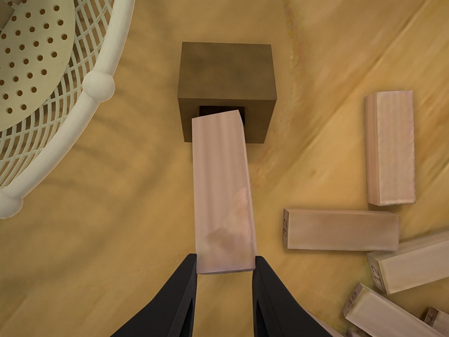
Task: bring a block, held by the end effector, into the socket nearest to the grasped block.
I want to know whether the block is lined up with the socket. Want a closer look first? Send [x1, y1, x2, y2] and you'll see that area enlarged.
[40, 60, 280, 300]
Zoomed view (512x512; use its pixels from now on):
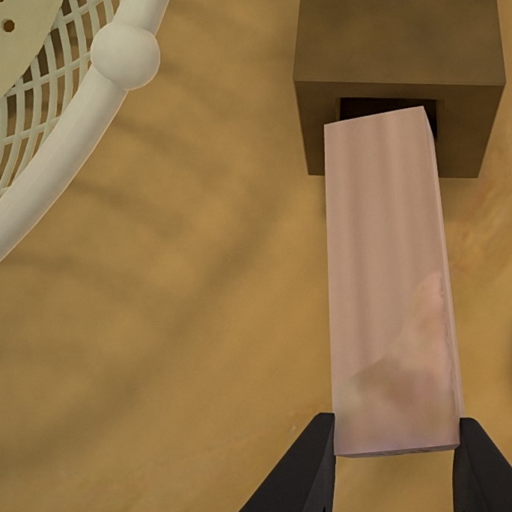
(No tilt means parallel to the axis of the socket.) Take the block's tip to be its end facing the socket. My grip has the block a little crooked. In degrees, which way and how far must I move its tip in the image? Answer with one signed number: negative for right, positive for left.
-4°
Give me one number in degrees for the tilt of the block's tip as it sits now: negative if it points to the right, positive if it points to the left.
+4°
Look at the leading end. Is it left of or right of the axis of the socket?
Left
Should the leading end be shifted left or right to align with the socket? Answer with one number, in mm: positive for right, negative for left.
1.9
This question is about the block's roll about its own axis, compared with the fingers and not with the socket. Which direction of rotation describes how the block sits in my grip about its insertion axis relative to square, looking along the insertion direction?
Counterclockwise
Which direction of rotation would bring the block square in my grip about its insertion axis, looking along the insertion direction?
Clockwise
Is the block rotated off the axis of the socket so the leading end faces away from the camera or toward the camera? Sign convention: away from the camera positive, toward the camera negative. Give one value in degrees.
-5
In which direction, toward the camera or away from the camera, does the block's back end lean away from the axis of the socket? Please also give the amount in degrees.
Away, 5 degrees
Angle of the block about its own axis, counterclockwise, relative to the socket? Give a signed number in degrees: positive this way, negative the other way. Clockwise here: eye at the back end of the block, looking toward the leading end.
15
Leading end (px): (380, 130)
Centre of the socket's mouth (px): (389, 120)
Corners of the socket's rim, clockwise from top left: (334, 96), (446, 99), (438, 142), (337, 140)
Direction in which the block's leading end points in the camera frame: [-0.07, -0.92, 0.40]
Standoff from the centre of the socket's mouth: 2.7 mm
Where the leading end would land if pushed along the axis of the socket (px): (380, 120)
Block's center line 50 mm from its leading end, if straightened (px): (378, 355)
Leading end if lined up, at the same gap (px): (389, 130)
